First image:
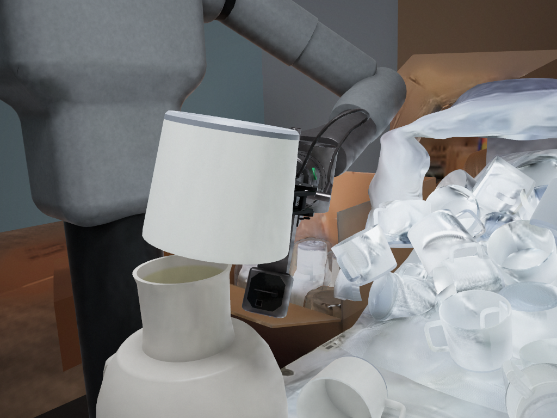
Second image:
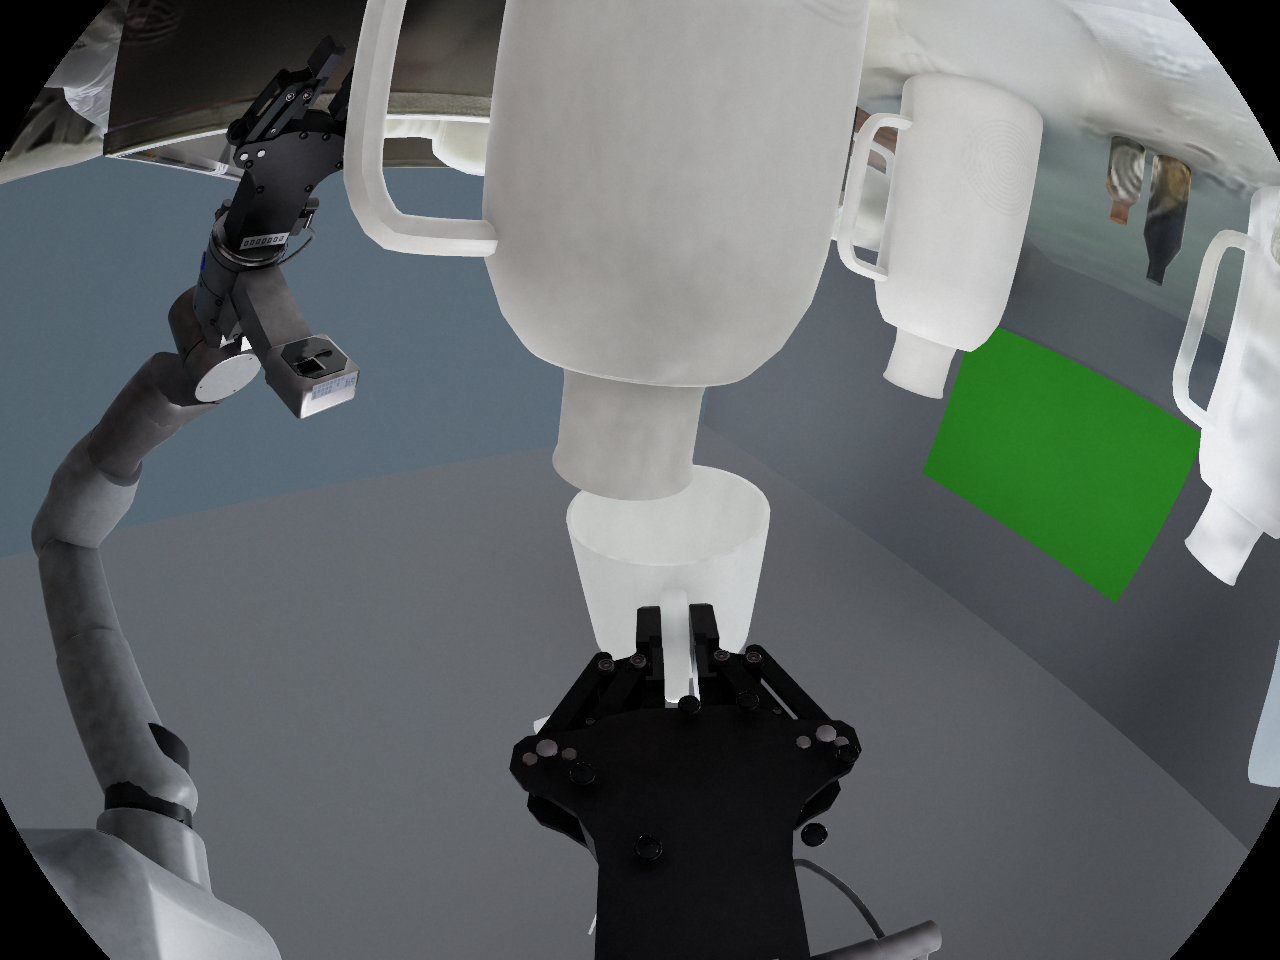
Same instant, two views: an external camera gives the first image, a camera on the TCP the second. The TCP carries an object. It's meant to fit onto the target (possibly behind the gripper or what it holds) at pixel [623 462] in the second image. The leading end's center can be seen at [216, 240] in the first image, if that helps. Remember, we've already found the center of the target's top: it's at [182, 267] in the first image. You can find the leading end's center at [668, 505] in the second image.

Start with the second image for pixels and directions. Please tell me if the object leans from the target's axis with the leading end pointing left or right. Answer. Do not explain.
Left
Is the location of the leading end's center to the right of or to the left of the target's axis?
Right
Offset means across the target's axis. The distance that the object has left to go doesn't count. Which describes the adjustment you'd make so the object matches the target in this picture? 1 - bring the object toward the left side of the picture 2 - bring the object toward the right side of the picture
1
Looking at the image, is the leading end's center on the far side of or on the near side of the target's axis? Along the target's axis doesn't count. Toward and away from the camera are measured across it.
Near side
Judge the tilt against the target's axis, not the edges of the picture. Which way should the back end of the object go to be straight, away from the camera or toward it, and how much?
Away from the camera, 3 degrees.
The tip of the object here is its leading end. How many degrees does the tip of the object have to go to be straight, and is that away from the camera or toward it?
3°, toward the camera
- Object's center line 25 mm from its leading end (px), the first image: [222, 201]
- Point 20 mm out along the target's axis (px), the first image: [180, 237]
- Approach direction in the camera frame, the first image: [0.04, 0.98, 0.21]
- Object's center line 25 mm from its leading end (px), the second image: [669, 551]
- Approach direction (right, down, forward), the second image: [0.13, -0.86, -0.49]
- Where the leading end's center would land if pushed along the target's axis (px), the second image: [674, 473]
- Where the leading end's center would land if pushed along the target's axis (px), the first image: [218, 266]
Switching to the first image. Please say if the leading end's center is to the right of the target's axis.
Yes
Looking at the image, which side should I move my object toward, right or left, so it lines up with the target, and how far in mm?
Left, 22.2 mm
